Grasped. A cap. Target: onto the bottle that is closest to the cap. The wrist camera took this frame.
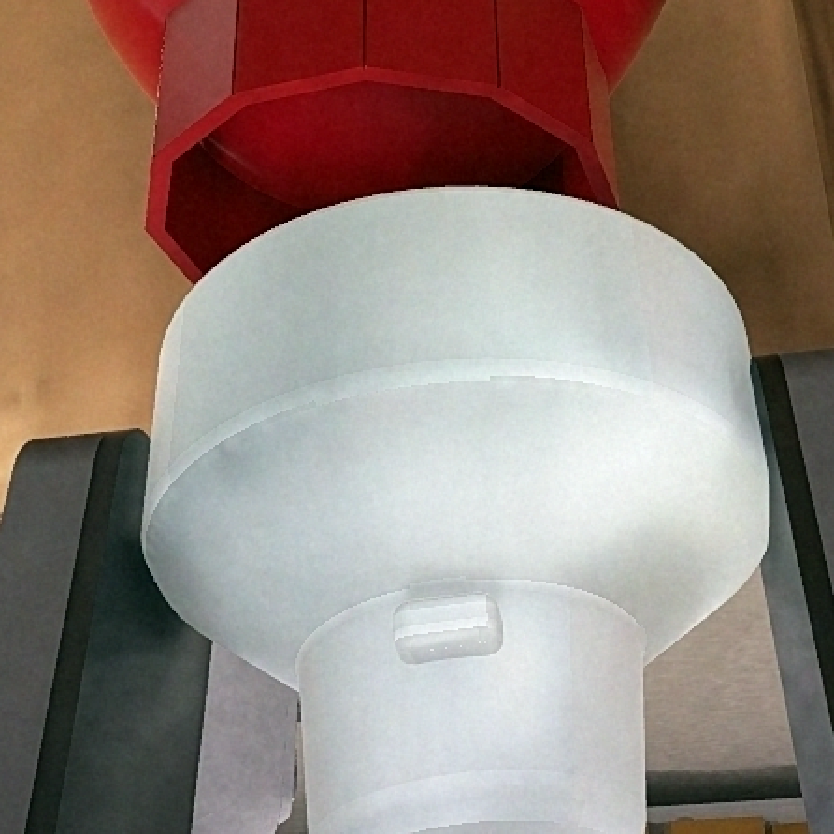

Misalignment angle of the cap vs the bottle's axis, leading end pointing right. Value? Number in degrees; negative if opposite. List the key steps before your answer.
Leading end at (461, 377)
30 mm back along its center line: (477, 783)
If it were straight, that would be at (474, 800)
The difference has a component of 2.5 px right
At about 16.54 px/mm, that's 2.5 / 16.54 = 0.2 mm
Its tail end leans asin(0.2 / 30) = 0° that way
Answer: 0
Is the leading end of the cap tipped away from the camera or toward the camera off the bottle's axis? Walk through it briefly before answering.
If it were straight, the cap would be seen about 61° from end-on
It's seen about 54° from end-on
Its tail end leans 61 - 54 = 7° toward the camera, so its leading end points away from the camera
Answer: away
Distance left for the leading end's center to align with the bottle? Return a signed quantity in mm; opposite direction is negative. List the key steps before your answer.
Leading end at (461, 377), bottle at (385, 220)
Gap along the axis ≈ 14.0 mm
Pushed straight on, it lands at (456, 217)
Its miss has a component of 70.2 px right
Scale that way ≈ 13.21 px/mm
Offset = 70.2 / 13.21 = 5.3 mm
Answer: 5.3
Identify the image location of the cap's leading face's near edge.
(463, 180)
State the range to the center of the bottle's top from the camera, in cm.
12.0 cm
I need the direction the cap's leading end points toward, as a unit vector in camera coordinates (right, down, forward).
[-0.11, -0.78, 0.61]
